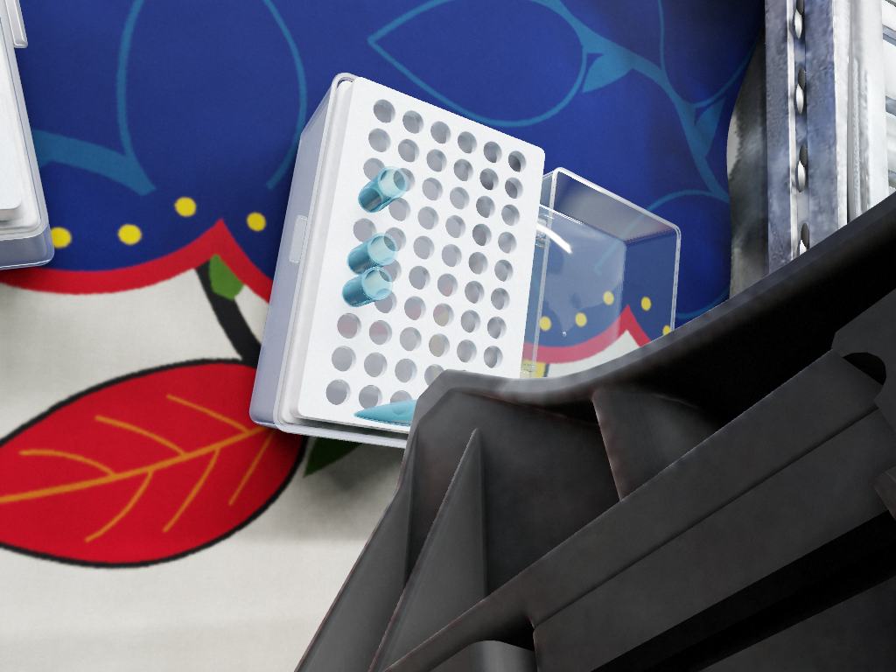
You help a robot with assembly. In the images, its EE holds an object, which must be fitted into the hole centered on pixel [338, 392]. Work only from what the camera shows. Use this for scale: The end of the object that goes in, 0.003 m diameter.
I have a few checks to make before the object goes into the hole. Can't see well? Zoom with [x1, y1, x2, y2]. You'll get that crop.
[310, 330, 430, 450]
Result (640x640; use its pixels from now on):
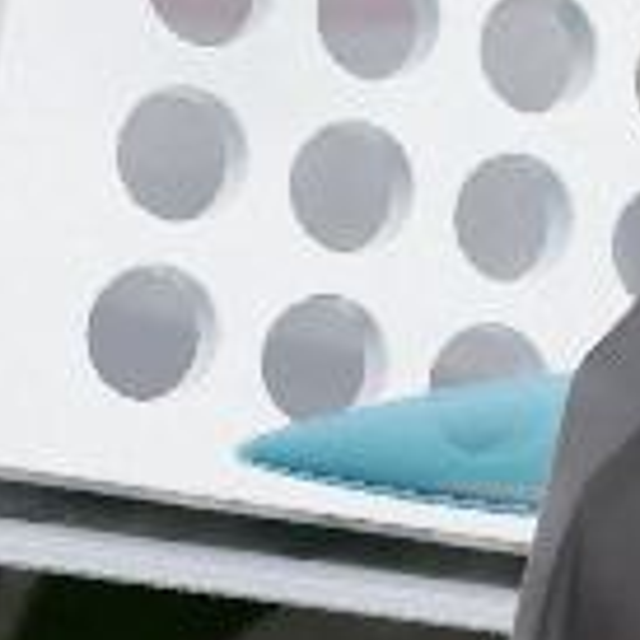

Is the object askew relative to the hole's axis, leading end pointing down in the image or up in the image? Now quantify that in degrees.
1 deg down

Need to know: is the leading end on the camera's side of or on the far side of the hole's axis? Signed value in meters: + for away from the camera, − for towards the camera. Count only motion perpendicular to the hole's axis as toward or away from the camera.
0.004

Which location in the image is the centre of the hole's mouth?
[154, 335]

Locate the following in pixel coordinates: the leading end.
[246, 451]

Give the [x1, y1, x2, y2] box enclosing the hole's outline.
[88, 266, 219, 403]

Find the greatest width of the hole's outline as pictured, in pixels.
138

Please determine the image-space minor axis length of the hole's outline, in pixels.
130

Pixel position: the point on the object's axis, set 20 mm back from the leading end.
[379, 449]

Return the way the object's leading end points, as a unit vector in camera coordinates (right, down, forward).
[-0.47, 0.11, 0.88]

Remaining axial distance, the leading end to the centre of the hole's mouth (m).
0.003 m

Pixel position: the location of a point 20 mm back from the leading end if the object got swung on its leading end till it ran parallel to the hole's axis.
[375, 456]

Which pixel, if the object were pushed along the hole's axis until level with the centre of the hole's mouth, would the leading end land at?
[226, 451]

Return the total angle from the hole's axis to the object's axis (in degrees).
1
